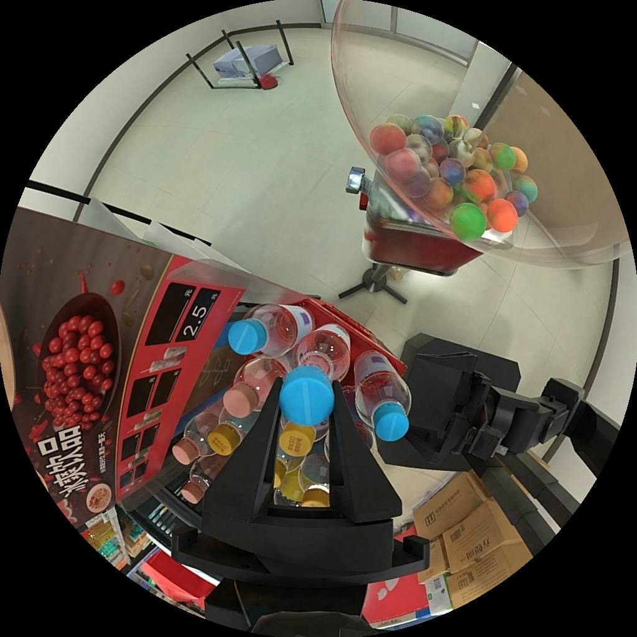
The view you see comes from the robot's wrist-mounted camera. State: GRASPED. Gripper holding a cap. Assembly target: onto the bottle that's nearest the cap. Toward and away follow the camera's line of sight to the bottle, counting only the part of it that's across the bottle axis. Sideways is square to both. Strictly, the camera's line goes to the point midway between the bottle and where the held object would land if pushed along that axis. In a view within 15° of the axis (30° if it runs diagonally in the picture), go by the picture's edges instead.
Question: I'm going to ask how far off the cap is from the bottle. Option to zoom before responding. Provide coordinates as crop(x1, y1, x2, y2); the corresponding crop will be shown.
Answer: crop(280, 320, 390, 430)
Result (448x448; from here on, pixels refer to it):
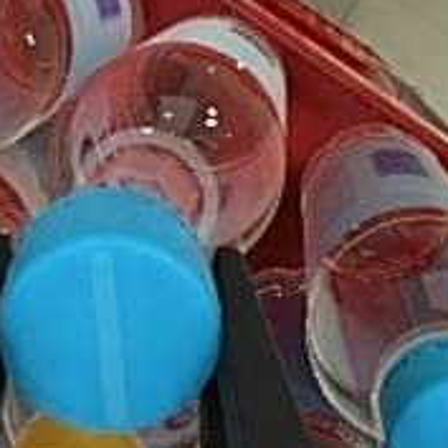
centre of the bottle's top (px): [129, 226]
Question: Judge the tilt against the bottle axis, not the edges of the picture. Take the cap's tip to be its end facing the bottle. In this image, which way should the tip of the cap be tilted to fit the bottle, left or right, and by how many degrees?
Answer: Right, 9.9 degrees
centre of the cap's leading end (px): [109, 283]
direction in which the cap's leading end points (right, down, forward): [-0.05, -0.05, 1.00]
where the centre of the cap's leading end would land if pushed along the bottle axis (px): [151, 208]
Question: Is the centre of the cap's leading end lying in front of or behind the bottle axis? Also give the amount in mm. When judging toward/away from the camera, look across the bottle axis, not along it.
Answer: 5.5 mm in front
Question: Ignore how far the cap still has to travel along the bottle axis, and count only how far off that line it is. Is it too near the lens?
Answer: Yes
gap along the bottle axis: 42.2 mm
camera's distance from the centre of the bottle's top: 17.6 cm
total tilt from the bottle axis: 10.8 deg
